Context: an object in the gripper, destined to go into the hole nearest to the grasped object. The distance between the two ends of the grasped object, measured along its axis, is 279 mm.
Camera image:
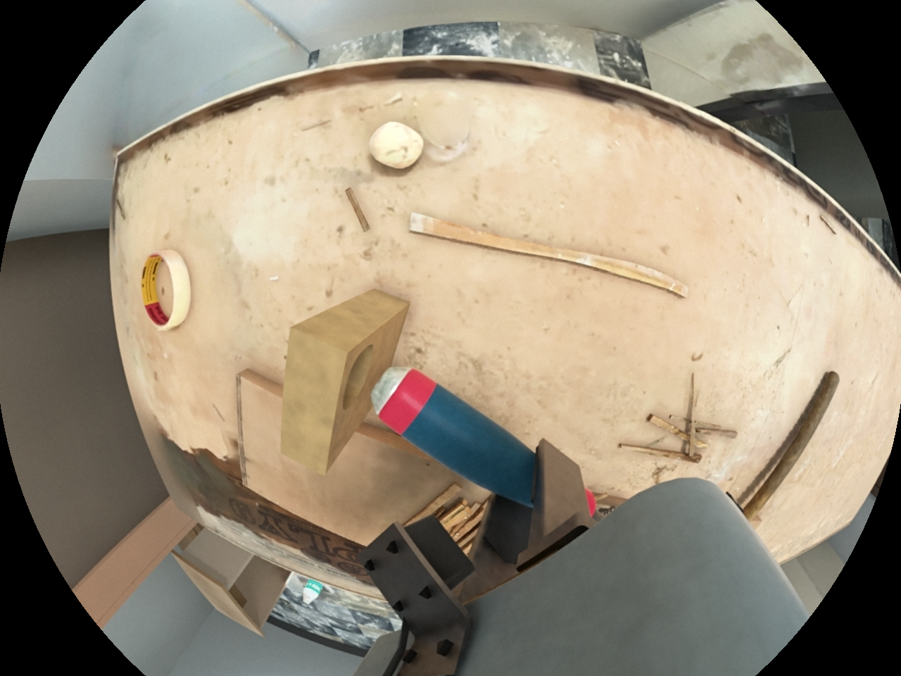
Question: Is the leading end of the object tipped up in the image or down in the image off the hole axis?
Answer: up
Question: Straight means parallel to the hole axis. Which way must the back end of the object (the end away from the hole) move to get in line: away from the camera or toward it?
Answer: Toward it
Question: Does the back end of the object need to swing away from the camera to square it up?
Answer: No
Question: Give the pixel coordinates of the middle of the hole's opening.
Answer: (358, 376)
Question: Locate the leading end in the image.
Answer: (379, 380)
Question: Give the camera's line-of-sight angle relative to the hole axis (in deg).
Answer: 76°
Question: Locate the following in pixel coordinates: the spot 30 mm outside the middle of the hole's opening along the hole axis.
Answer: (411, 398)
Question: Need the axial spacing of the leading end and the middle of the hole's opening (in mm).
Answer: 11 mm
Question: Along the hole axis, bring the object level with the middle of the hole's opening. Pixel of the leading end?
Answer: (360, 372)
